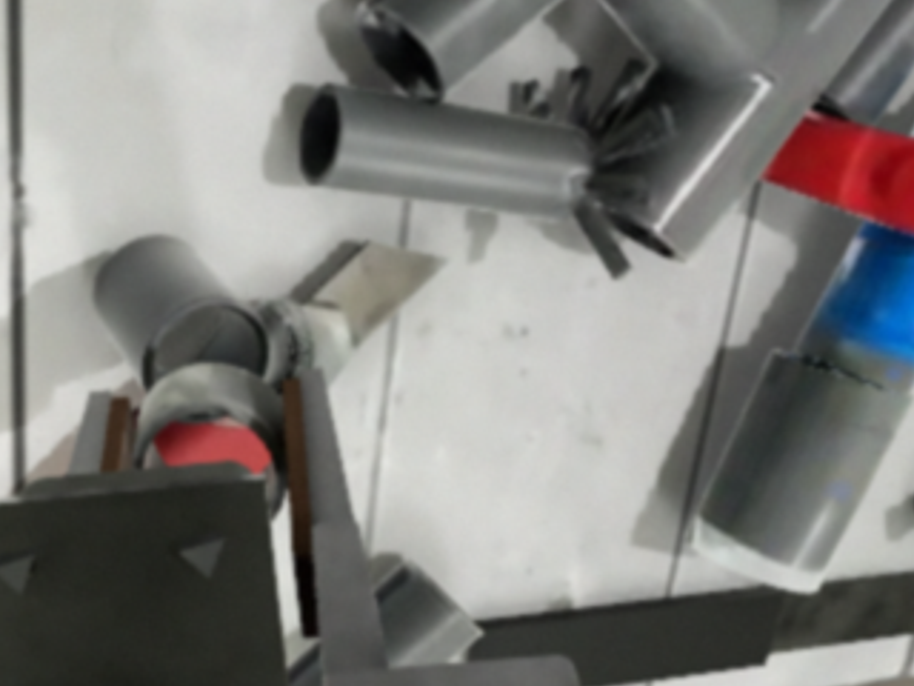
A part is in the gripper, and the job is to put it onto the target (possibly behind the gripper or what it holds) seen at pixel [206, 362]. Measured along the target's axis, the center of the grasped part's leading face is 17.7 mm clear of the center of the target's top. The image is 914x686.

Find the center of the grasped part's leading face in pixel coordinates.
(214, 429)
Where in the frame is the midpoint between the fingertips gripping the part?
(210, 423)
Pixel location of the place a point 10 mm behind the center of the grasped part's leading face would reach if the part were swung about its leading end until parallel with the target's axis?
(233, 453)
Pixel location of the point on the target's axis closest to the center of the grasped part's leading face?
(238, 397)
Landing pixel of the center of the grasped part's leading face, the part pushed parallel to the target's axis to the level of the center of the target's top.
(185, 392)
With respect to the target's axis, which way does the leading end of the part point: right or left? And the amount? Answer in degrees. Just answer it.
right, 21°
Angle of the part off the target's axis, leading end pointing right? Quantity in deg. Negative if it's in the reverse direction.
21
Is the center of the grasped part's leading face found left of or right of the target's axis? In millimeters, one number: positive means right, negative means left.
-4.1
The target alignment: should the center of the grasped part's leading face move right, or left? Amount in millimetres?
right, 4.1 mm
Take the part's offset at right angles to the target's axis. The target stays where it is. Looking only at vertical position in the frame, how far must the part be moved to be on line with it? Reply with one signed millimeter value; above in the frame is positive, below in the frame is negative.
+5.6 mm
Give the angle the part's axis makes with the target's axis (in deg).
21°
